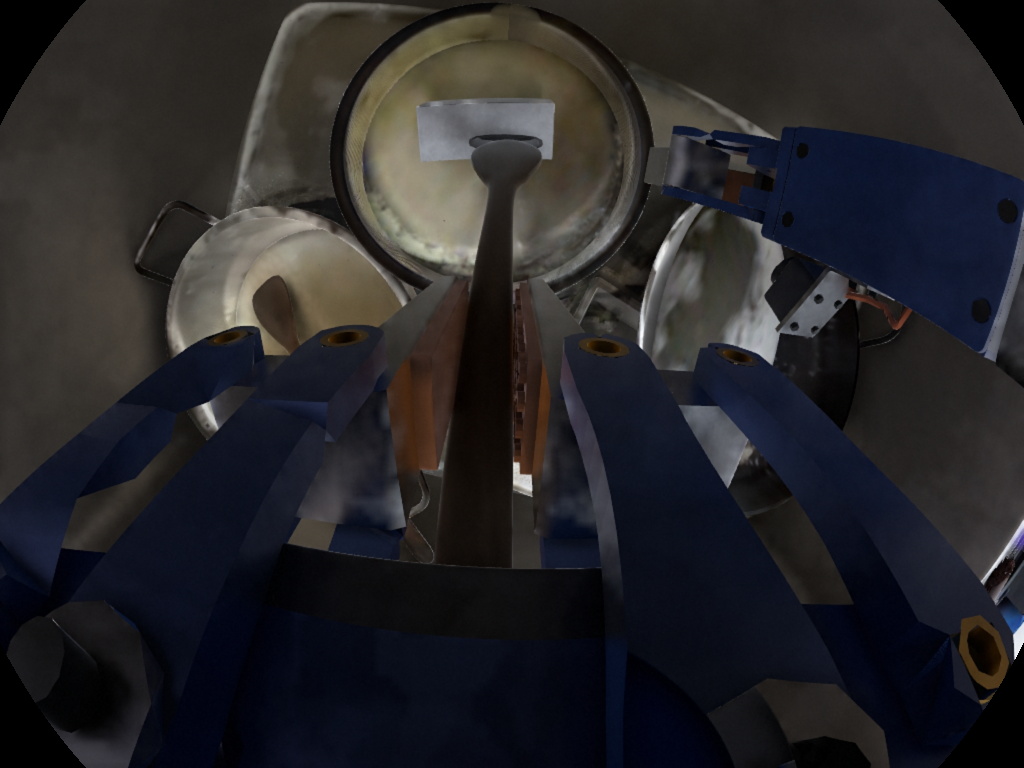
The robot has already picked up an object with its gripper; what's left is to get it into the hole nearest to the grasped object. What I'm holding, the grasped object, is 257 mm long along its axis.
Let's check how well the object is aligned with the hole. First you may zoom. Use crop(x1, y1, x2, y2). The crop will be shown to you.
crop(440, 90, 600, 250)
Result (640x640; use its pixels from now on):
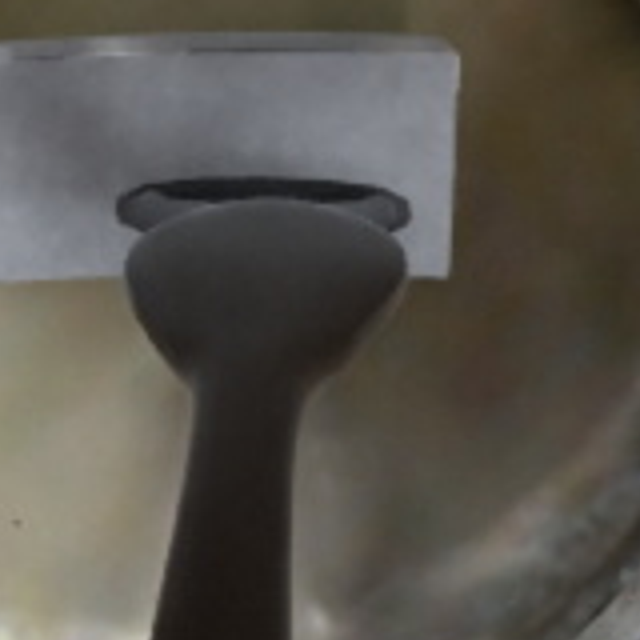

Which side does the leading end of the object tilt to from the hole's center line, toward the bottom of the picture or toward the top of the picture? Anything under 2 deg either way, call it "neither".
up

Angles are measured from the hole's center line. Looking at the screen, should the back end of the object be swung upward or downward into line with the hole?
upward

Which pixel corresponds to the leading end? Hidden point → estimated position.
[273, 210]

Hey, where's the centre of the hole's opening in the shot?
[262, 209]

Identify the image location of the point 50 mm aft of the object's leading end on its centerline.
[263, 318]

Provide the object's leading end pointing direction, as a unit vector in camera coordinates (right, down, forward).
[0.02, -0.78, 0.63]

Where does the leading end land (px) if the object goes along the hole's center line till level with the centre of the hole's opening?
[273, 210]
